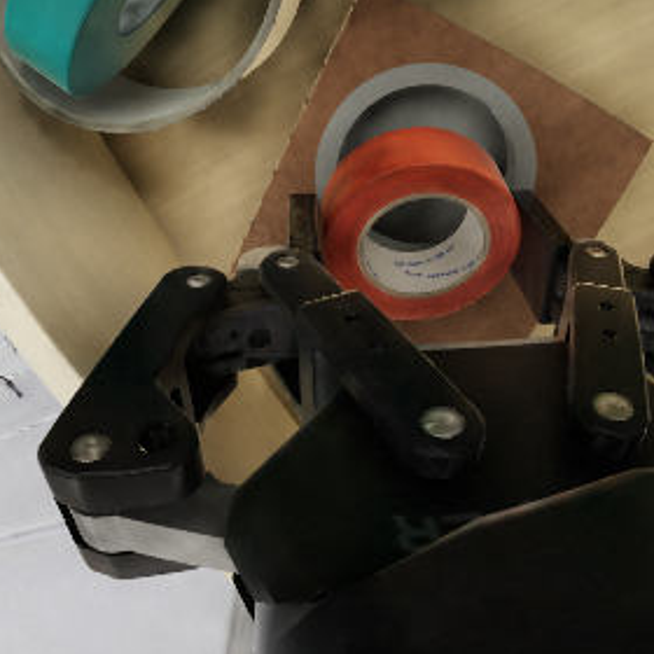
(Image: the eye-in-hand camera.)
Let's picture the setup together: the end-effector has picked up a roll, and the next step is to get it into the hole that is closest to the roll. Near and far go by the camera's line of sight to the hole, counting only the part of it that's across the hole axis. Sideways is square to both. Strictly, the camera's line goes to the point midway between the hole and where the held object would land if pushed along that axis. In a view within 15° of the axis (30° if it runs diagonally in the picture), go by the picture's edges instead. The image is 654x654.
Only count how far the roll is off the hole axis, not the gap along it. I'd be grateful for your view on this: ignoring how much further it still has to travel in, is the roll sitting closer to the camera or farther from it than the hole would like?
farther
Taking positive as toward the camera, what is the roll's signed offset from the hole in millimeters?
-5.1 mm
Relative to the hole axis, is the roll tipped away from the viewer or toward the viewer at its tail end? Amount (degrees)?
14.2° away
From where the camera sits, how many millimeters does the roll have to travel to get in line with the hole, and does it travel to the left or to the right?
7.0 mm, to the right
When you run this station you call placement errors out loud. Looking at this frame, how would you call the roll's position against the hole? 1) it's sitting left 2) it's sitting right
1
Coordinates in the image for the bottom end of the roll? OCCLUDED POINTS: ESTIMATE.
(413, 208)
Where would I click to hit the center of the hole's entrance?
(428, 175)
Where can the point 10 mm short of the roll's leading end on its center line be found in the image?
(419, 229)
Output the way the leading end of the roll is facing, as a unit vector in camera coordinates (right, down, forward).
[-0.02, -0.61, 0.79]
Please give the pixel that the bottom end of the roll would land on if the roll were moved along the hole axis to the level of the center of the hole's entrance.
(411, 198)
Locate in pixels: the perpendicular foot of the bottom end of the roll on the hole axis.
(431, 184)
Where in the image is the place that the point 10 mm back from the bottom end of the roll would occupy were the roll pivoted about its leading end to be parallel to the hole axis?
(417, 221)
